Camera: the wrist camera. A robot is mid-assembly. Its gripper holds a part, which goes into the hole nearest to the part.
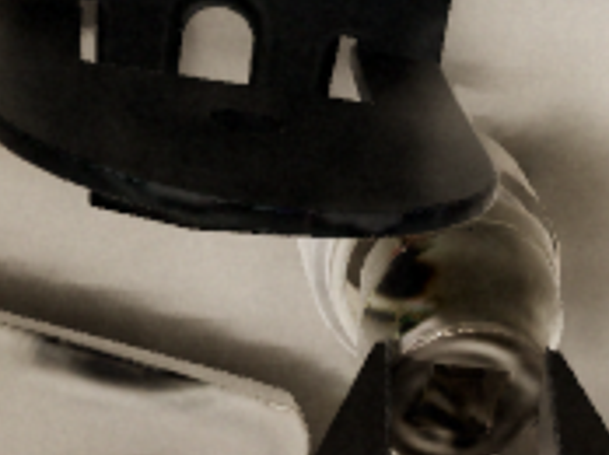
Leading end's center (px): [458, 274]
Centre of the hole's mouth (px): [444, 282]
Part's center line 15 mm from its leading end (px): [460, 362]
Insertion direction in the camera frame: [-0.18, -0.36, 0.92]
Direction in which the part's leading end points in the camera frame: [-0.05, -0.56, 0.83]
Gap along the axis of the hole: 15.3 mm
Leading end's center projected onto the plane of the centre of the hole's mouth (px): [438, 222]
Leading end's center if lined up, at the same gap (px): [464, 336]
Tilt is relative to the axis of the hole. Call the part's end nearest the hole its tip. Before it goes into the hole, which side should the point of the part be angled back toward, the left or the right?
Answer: It should be angled back toward the left.
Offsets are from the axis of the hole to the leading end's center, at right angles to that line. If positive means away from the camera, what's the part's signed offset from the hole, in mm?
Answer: -6.7 mm
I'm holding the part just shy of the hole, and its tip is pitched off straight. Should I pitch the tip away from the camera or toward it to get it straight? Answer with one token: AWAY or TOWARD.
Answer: AWAY
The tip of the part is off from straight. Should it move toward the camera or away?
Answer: away
